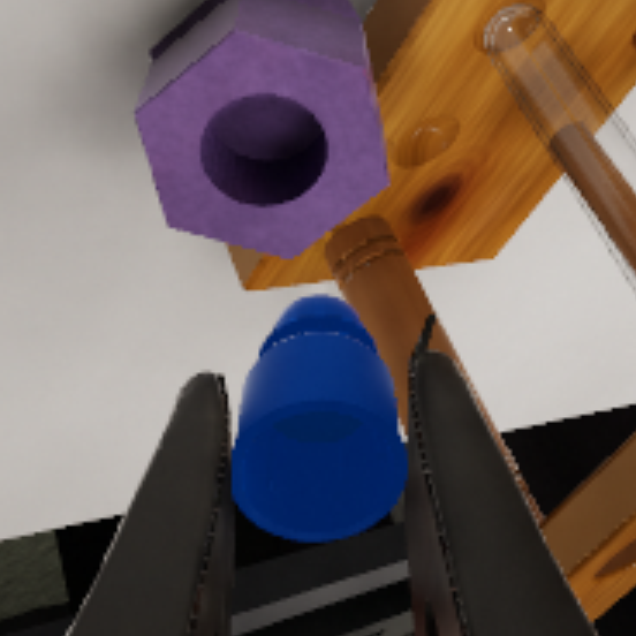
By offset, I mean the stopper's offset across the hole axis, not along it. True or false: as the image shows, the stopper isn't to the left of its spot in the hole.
True
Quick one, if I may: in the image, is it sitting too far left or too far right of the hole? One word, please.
right
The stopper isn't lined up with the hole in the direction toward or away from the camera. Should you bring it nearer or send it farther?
Nearer
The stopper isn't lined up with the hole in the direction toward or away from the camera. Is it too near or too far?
Too far
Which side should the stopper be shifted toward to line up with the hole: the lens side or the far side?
the lens side
